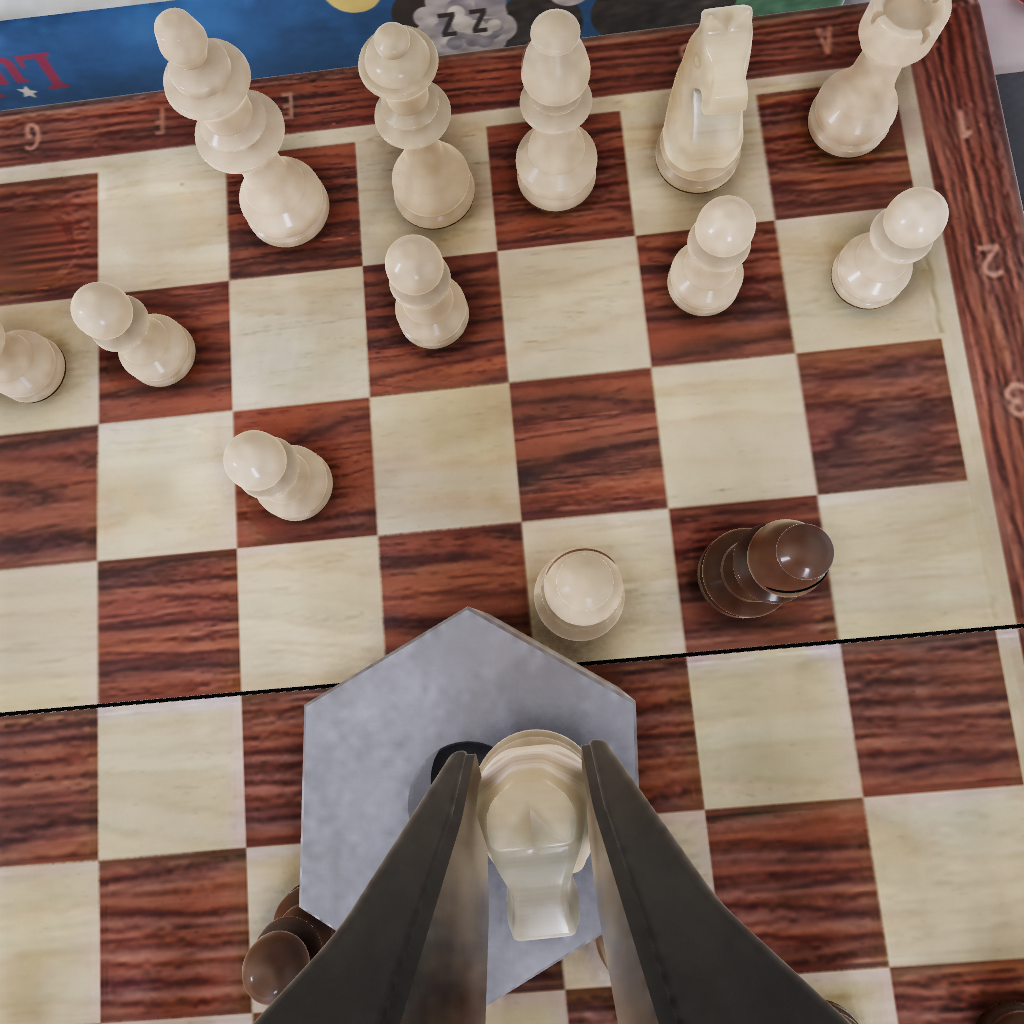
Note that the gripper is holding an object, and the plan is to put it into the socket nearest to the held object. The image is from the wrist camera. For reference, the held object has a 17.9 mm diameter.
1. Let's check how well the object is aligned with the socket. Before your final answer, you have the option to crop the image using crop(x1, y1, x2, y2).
crop(290, 560, 710, 980)
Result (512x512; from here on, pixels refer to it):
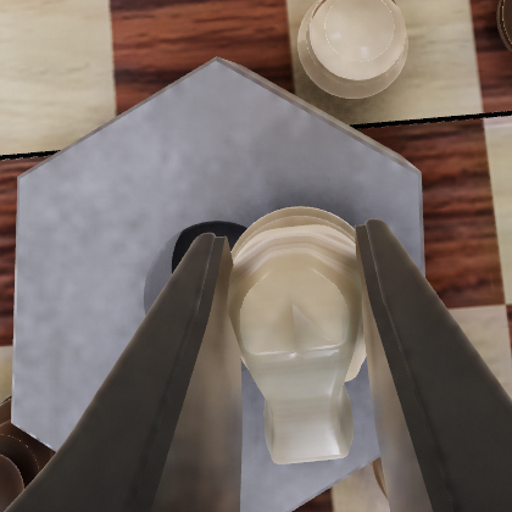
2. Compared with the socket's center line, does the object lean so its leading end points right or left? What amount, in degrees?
Left, 1 degree
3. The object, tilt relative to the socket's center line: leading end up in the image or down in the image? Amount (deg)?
Up, 1 degree
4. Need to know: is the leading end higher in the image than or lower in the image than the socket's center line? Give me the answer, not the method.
Higher
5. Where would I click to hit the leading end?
(301, 284)
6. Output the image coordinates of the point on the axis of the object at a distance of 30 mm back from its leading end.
(300, 360)
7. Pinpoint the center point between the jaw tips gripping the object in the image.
(287, 251)
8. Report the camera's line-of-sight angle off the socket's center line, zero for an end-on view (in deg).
13 degrees
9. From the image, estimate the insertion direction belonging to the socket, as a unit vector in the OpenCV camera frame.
[0.06, 0.16, 0.99]
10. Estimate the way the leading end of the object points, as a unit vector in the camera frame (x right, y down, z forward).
[0.03, 0.14, 0.99]
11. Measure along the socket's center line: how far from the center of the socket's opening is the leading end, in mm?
Unclear from nearly end-on: about 2 to 16 mm. A side view would settle it.
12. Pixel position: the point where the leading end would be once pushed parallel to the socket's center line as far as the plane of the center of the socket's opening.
(303, 271)
